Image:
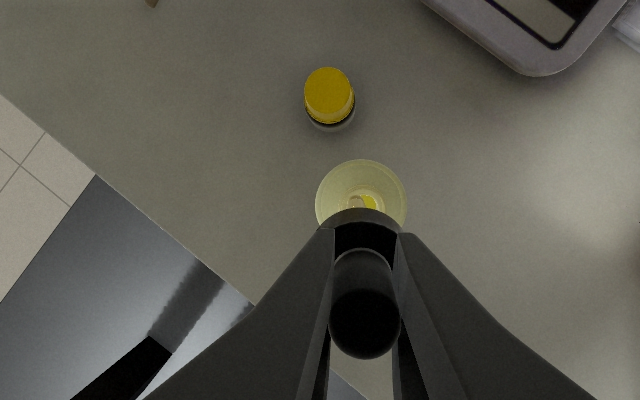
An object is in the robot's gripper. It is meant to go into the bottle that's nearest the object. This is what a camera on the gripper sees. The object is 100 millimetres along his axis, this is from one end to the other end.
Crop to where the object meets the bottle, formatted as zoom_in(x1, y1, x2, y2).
zoom_in(300, 150, 400, 250)
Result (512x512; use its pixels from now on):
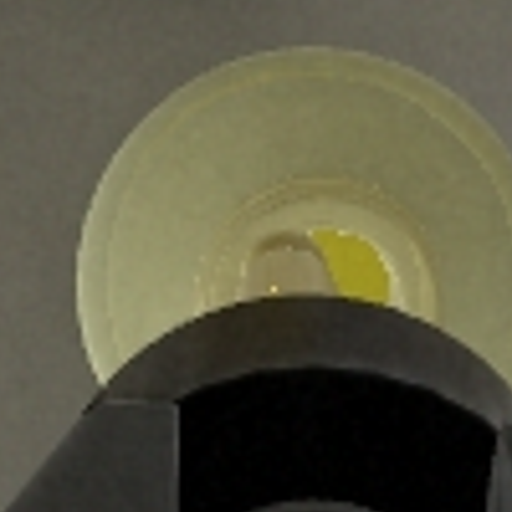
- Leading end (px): (284, 263)
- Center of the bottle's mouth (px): (325, 308)
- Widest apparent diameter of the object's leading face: 80 px
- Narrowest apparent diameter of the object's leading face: 78 px
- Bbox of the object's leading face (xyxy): [244, 224, 324, 302]
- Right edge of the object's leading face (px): (325, 263)
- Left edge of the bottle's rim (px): (248, 308)
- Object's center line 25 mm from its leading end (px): (290, 349)
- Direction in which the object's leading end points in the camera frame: [0.06, -0.20, 0.98]
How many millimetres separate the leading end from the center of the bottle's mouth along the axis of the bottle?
Unclear when looking along the axis: roughly 0 to 17 mm. A side view would help.
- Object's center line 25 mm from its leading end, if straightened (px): (293, 286)
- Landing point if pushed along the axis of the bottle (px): (282, 256)
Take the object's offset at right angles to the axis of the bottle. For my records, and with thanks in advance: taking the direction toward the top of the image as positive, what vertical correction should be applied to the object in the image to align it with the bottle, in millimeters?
-3.8 mm
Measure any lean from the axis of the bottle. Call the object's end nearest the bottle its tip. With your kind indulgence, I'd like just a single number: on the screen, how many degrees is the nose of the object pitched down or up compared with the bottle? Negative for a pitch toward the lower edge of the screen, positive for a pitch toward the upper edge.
+9°
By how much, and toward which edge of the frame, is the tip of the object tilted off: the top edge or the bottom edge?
9° toward the top edge
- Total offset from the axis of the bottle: 4.9 mm
